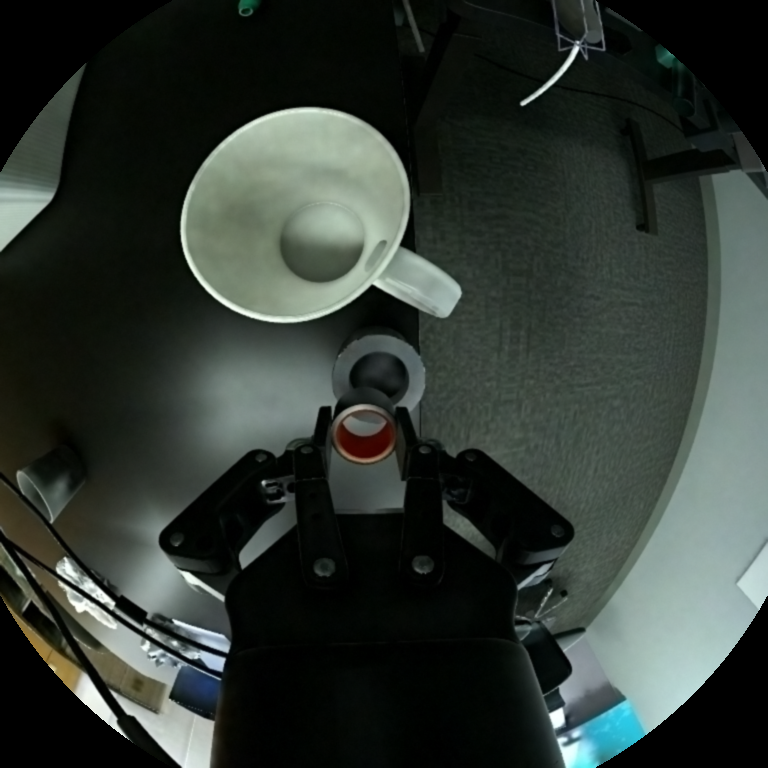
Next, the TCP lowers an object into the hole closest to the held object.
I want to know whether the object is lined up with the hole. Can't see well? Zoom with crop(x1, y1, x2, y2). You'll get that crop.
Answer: crop(270, 280, 460, 470)
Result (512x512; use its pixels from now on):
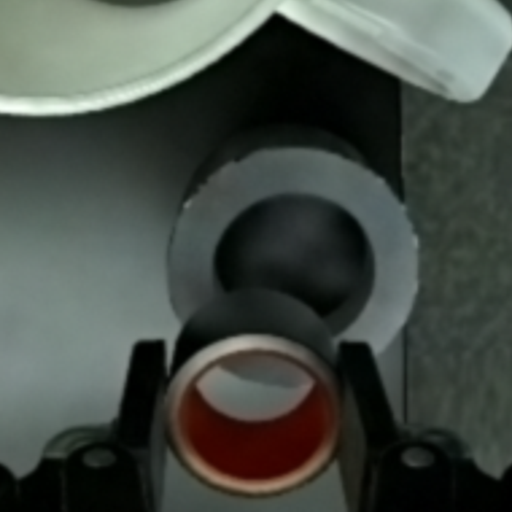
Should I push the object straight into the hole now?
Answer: Not yet. Move the object 11 mm to the right and 16 mm toward the viewer. Then guide it straight in.
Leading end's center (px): (254, 365)
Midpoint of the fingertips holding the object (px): (254, 378)
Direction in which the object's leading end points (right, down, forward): [-0.07, -0.31, 0.95]
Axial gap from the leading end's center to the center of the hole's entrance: 12 mm
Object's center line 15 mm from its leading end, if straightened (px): (256, 396)
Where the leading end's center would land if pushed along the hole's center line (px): (253, 344)
